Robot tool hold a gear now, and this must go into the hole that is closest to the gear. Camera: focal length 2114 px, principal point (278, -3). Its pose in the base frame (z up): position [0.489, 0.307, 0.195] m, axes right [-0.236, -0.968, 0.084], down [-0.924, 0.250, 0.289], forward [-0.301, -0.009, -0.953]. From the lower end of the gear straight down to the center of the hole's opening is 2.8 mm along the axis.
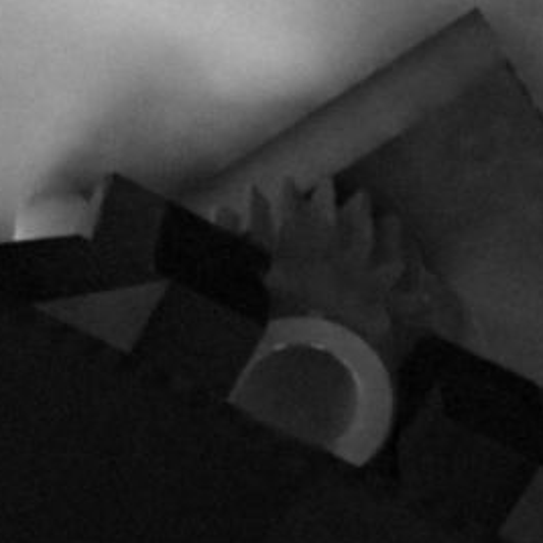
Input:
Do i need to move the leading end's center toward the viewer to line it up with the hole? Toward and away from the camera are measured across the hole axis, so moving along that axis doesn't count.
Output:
No
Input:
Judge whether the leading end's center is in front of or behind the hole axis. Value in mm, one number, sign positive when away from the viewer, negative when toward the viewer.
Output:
-10.6
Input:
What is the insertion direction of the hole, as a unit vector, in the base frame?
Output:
[0.00, 0.00, -1.00]
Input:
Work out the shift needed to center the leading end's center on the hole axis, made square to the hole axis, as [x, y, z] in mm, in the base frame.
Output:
[-10.7, -3.0, 0.0]
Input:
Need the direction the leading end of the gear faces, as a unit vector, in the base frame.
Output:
[-0.04, -0.09, -1.00]
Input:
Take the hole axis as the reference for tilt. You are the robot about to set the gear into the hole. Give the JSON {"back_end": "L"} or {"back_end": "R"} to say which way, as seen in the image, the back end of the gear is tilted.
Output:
{"back_end": "L"}
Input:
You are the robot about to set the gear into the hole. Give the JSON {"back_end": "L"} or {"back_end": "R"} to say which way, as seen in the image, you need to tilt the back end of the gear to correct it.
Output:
{"back_end": "R"}
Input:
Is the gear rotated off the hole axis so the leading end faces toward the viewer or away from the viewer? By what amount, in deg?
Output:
2 deg away
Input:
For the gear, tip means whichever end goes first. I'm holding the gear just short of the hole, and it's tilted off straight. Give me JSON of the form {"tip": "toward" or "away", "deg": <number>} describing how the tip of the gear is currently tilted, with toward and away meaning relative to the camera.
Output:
{"tip": "away", "deg": 2}
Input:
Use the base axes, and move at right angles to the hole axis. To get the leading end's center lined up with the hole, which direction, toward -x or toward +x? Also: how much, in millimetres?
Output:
10.7 mm -x
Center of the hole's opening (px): (356, 377)
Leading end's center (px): (300, 295)
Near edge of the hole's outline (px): (327, 258)
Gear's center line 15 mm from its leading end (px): (299, 371)
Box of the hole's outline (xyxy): [223, 255, 486, 495]
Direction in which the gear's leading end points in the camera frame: [0.01, -0.28, 0.96]
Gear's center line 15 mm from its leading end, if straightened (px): (317, 373)
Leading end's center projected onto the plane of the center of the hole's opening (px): (297, 282)
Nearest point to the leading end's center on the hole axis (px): (359, 391)
